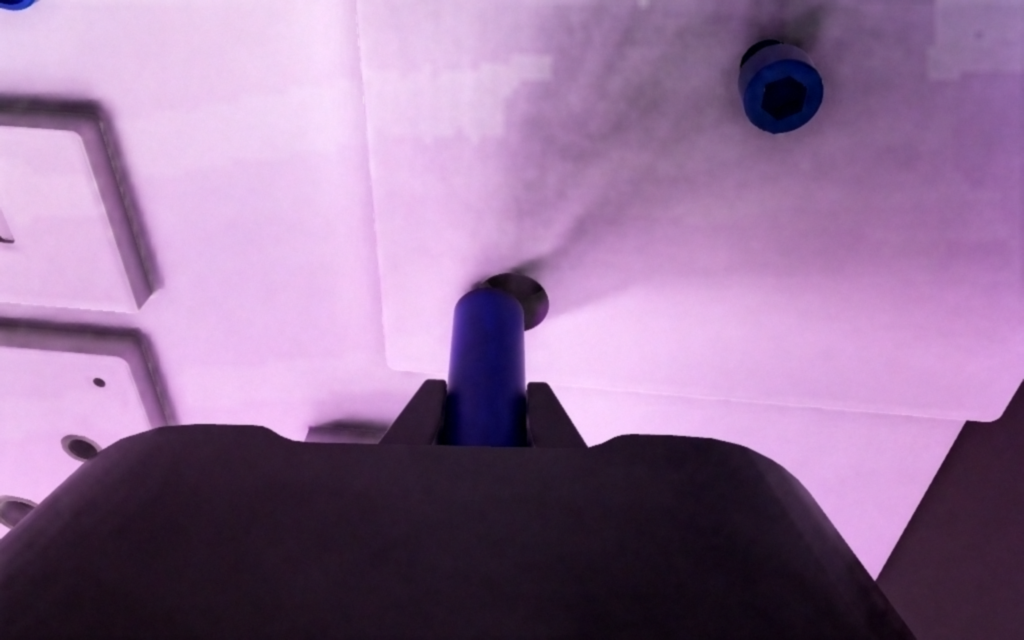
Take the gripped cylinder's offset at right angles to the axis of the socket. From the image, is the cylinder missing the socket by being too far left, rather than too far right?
Yes
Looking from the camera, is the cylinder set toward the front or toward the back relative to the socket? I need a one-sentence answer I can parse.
It is set toward the back.
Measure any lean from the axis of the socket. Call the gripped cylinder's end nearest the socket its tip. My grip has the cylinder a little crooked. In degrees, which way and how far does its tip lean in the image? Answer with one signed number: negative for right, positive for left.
5°
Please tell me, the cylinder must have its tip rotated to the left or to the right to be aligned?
To the right.
